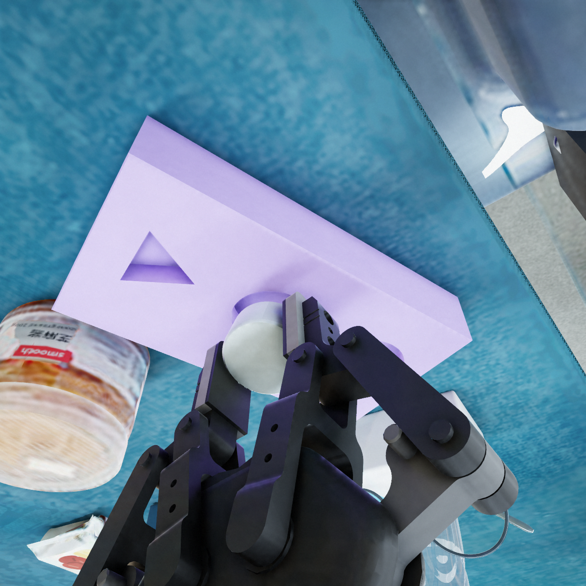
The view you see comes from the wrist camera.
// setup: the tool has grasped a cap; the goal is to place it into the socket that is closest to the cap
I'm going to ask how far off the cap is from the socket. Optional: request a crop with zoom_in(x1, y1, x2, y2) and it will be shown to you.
zoom_in(200, 210, 390, 400)
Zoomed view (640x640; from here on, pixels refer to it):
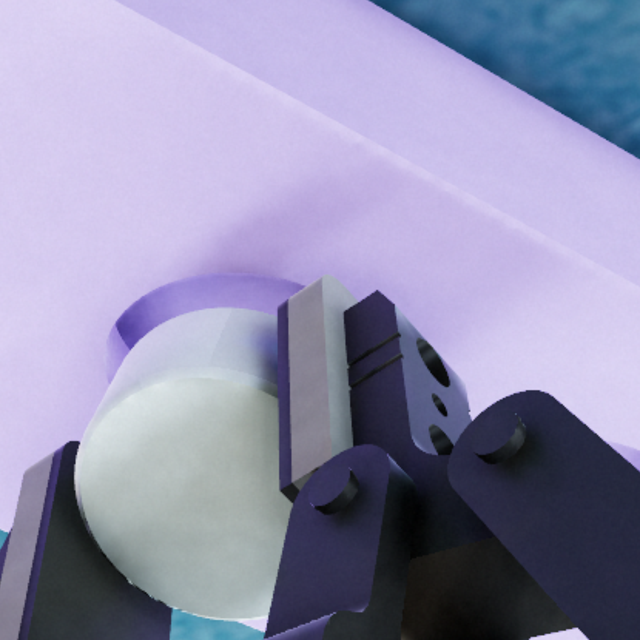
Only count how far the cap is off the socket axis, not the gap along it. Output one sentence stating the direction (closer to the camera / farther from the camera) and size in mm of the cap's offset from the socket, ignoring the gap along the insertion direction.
The cap is 4.1 mm closer to the camera.
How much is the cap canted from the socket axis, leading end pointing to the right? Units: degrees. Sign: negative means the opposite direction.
9
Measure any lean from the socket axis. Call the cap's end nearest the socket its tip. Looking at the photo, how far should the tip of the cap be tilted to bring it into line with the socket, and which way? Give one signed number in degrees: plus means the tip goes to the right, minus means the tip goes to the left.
-9°
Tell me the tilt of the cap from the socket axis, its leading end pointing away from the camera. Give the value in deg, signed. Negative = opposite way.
21
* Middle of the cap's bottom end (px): [241, 430]
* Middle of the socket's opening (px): [241, 369]
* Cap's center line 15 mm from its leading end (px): [219, 488]
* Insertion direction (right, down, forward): [0.00, -0.69, 0.72]
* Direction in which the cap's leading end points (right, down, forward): [0.13, -0.37, 0.92]
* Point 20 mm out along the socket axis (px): [236, 486]
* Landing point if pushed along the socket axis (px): [244, 348]
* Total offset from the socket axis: 4.1 mm
